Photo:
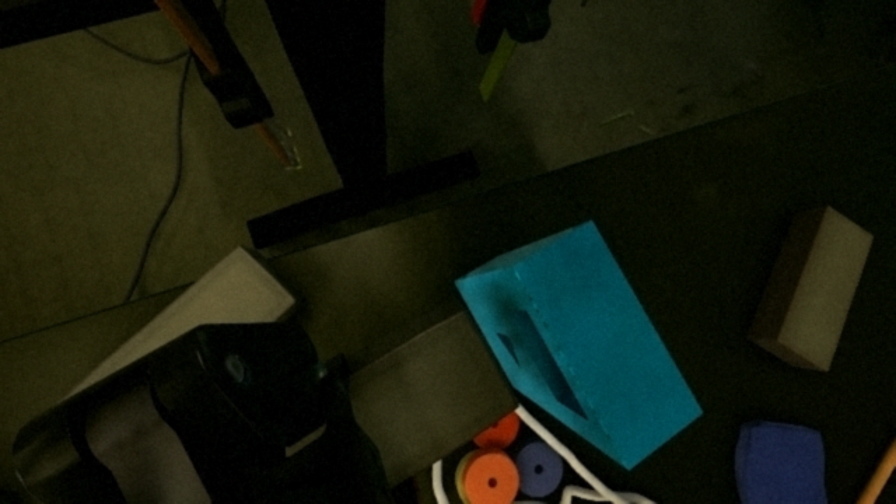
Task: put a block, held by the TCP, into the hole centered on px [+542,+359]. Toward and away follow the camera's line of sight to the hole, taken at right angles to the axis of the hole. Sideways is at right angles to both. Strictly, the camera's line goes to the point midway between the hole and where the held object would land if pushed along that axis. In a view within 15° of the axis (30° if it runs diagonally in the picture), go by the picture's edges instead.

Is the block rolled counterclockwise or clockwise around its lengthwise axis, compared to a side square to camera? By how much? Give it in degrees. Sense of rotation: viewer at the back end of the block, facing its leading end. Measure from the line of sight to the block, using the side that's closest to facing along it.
23.3° clockwise
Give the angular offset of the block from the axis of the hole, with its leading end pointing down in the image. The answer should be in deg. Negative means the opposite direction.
0.9
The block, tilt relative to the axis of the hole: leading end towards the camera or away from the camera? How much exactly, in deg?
4.1° towards
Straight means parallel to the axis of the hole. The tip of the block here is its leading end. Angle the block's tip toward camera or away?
away
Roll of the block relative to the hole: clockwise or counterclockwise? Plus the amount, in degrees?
9.7° clockwise
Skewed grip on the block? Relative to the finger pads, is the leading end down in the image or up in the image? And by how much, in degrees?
0.8° down
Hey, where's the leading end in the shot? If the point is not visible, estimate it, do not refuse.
x=486, y=346
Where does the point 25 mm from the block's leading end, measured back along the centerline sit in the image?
x=438, y=376
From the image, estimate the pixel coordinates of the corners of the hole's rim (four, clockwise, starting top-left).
x=504, y=308, x=526, y=310, x=589, y=421, x=556, y=401
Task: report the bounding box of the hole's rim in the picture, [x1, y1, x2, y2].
[504, 308, 589, 421]
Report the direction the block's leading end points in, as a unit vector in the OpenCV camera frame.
[0.86, -0.49, 0.12]
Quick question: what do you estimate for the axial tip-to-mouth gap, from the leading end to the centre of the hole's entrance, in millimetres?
20
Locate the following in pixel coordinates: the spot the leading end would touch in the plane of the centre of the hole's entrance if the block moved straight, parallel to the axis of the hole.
x=521, y=324
